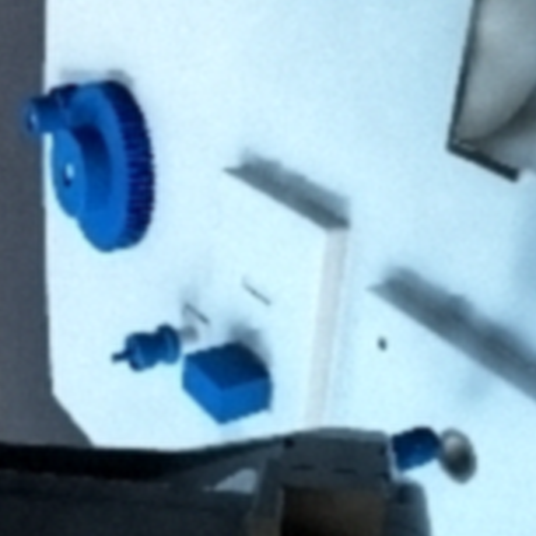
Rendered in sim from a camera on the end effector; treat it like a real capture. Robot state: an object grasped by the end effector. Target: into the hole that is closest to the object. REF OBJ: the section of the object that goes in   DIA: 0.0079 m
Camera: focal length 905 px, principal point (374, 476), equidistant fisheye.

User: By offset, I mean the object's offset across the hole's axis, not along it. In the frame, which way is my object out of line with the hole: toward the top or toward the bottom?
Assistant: top
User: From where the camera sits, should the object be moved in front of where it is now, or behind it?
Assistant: behind
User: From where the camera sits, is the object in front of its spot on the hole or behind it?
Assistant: in front
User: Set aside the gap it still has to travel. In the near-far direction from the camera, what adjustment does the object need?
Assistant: Move it farther from the camera.
